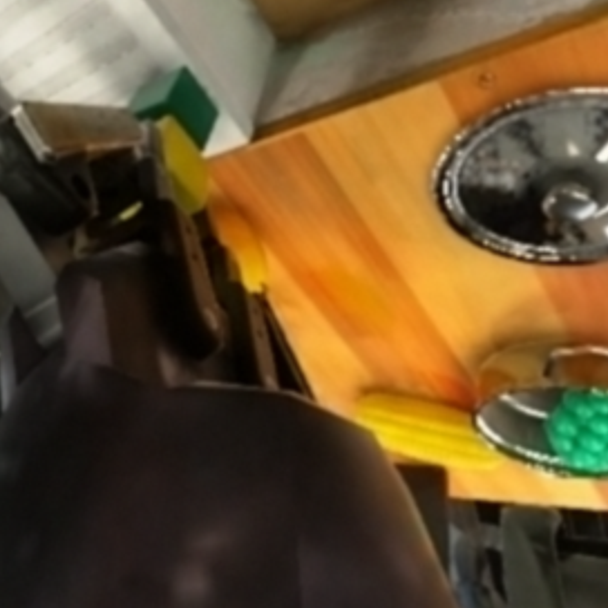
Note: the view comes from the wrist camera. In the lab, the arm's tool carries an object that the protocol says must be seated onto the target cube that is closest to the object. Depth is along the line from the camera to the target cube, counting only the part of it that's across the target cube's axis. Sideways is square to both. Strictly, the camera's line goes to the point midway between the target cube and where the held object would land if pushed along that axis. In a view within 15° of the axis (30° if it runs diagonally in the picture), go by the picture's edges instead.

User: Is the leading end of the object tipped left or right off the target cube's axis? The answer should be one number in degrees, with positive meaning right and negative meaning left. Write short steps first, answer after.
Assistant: Leading end at [162, 155]
10 mm back along its center line: [158, 169]
If it were straight, that would be at [153, 172]
The difference has a component of 3.0 px right
At about 2.55 px/mm, that's 3.0 / 2.55 = 1.2 mm
Its tail end leans asin(1.2 / 10) = 7° that way, so its leading end points left
So: -7
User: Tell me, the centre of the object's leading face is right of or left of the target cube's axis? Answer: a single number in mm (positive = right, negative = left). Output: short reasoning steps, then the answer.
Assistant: Leading end at [162, 155], target cube at [158, 138]
Gap along the axis ≈ 10.8 mm
Pushed straight on, it lands at [171, 138]
Its miss has a component of 10.9 px right
Scale that way ≈ 2.36 px/mm
Offset = 10.9 / 2.36 = 4.6 mm
So: +4.6
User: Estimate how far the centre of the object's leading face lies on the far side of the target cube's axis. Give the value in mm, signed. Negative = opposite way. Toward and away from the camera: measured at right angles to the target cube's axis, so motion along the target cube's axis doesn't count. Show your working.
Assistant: Leading end at [162, 155], target cube at [158, 138]
Gap along the axis ≈ 10.8 mm
Pushed straight on, it lands at [171, 138]
Its miss has a component of 5.5 px toward the camera
Scale that way ≈ 1.64 px/mm
Offset = 5.5 / 1.64 = 3.4 mm
So: -3.4
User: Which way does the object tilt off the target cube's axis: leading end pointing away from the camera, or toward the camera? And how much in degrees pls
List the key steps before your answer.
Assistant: If it were straight, the object would be seen about 48° from end-on
It's seen about 35° from end-on
Its tail end leans 48 - 35 = 13° toward the camera, so its leading end points away from the camera
So: 13° away
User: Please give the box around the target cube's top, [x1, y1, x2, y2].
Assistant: [113, 102, 204, 170]
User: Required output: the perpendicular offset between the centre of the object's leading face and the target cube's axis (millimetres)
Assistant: 5.7
